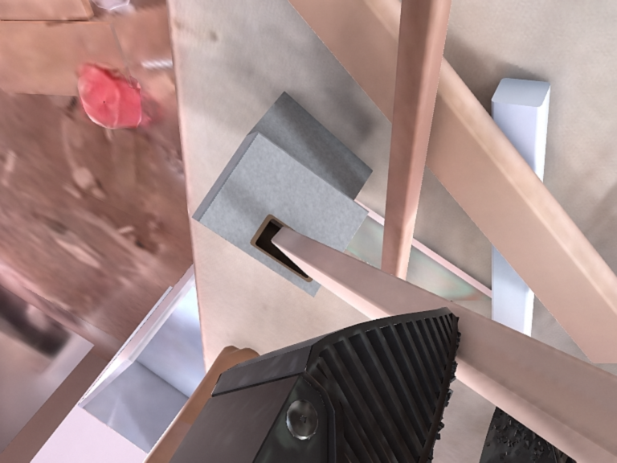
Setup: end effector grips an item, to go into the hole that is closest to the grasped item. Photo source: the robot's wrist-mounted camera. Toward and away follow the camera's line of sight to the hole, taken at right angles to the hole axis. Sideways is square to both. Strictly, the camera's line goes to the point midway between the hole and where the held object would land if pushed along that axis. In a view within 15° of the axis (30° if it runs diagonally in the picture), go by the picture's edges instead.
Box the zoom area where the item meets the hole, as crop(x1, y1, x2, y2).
crop(230, 160, 390, 320)
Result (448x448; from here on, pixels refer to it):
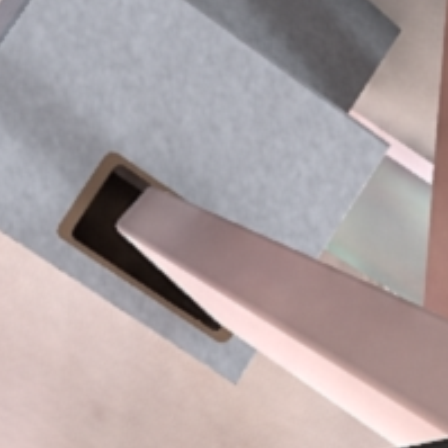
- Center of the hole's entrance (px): x=168, y=248
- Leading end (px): x=187, y=255
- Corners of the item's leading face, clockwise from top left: x=151, y=183, x=260, y=284, x=222, y=326, x=113, y=226
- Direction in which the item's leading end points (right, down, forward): [-0.25, -0.10, 0.96]

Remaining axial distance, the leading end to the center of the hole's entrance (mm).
Unclear from nearly end-on: probably 0 to 17 mm. A side view would help.
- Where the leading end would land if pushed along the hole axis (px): x=185, y=254
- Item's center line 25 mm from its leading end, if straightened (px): x=225, y=272

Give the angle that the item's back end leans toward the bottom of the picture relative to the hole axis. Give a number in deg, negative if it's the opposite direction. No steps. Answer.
1.7

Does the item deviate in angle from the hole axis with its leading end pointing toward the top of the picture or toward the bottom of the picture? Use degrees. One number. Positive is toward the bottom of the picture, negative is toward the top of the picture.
-1.7

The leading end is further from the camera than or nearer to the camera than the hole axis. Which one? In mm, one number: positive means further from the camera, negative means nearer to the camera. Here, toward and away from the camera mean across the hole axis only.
3

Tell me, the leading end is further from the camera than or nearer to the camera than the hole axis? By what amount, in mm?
3 mm further

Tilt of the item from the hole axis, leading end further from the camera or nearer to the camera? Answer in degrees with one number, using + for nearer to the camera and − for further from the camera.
-0.3

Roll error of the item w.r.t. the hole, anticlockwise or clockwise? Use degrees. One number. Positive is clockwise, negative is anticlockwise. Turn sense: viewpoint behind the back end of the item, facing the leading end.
8.6

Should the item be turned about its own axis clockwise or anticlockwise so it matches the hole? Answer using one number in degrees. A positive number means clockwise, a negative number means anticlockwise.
-8.6
